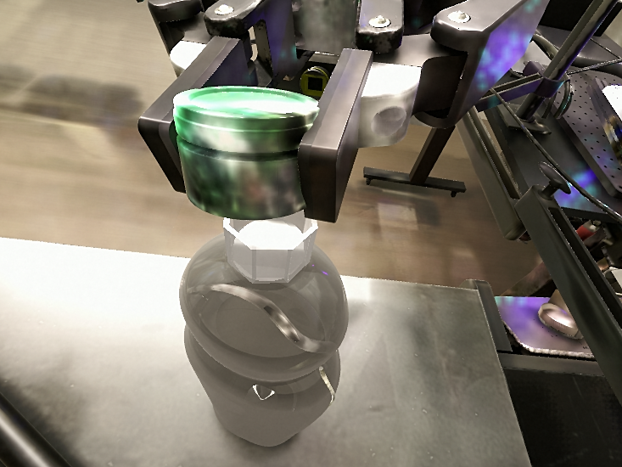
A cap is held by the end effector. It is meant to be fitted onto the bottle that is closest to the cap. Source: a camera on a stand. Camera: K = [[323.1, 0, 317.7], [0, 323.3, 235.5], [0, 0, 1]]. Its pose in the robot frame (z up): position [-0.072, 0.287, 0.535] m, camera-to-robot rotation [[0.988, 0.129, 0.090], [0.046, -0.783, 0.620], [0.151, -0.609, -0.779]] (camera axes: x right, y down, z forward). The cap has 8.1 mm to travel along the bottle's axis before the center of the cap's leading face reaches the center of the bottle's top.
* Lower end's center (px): [254, 187]
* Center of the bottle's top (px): [271, 212]
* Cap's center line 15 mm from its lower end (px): [252, 123]
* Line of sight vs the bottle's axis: 42°
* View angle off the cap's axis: 64°
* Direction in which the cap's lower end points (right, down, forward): [-0.08, 0.83, 0.55]
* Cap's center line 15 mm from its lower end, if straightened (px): [254, 134]
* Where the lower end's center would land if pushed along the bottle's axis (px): [254, 210]
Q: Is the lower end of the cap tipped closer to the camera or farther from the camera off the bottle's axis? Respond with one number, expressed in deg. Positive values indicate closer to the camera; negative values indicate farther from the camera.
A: 19
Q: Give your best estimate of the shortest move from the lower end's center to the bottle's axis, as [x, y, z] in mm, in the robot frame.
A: [4.4, 0.1, 0.0]
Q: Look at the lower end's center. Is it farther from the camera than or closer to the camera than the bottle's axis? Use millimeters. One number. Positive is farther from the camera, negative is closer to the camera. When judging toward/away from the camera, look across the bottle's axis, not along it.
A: 0.5
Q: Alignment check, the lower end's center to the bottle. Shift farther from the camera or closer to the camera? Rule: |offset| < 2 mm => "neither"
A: neither
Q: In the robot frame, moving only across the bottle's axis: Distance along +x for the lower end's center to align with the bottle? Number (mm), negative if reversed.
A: 4.4
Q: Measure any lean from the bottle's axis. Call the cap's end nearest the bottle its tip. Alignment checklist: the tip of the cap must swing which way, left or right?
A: left
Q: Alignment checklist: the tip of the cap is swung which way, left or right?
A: right
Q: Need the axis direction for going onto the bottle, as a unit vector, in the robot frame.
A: [0.00, 0.00, -1.00]
